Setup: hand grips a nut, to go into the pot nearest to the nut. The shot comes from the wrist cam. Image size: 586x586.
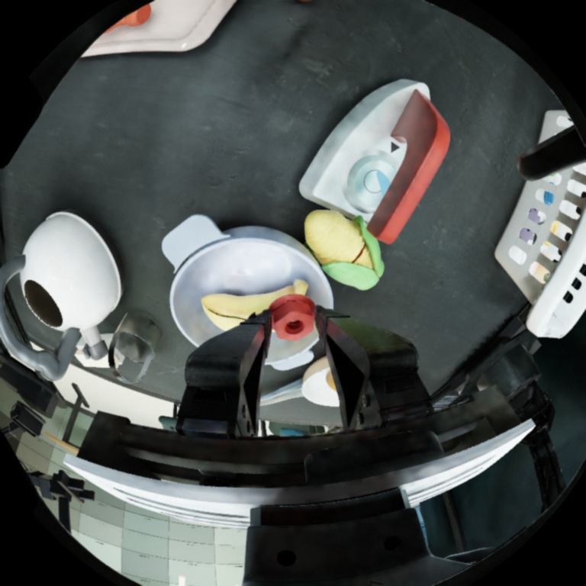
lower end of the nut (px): (291, 313)
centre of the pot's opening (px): (250, 316)
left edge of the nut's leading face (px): (265, 315)
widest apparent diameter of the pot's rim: 156 px
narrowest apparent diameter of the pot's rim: 120 px
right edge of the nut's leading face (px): (315, 311)
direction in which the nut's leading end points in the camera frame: [-0.18, -0.59, 0.79]
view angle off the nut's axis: 42.9°
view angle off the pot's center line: 42.8°
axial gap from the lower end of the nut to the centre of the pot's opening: 0.67 cm
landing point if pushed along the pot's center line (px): (290, 307)
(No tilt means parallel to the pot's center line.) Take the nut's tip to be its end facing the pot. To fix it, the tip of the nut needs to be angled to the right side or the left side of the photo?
It needs to be angled to the right side.
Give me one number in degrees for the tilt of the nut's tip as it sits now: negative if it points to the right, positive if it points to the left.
+5.3°
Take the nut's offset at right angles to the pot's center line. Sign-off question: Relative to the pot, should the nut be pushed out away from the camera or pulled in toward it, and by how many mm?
Out away from the camera, 7.8 mm
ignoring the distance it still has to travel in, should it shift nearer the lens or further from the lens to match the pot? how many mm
further from the lens, 7.8 mm
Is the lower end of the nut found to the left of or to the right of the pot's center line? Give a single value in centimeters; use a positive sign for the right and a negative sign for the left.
2.78
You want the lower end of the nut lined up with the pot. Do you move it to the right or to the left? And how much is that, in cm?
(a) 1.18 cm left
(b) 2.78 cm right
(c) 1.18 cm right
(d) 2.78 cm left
d
